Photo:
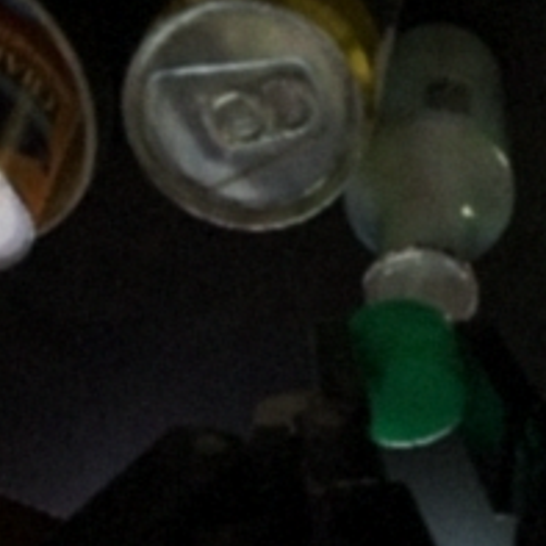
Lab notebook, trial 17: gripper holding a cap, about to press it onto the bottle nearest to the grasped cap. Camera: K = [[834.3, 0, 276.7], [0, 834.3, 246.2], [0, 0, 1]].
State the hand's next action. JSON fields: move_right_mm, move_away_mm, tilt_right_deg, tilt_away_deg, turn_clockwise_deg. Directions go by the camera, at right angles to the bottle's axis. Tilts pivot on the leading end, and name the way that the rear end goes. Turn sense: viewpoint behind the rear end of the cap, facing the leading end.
{"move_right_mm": 4.5, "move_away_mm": 0.8, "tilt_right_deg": -12, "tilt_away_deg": -2, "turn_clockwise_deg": 0}

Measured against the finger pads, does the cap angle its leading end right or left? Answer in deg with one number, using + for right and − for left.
0

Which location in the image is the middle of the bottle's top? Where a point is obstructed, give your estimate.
(416, 336)

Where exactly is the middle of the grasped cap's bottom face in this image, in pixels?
(394, 343)

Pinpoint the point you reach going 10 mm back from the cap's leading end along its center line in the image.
(401, 375)

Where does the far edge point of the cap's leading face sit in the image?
(390, 386)

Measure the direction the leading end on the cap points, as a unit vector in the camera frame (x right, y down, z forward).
[-0.02, -0.55, 0.83]

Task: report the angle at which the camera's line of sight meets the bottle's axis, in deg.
37

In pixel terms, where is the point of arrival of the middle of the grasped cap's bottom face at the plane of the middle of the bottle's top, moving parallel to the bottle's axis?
(396, 331)
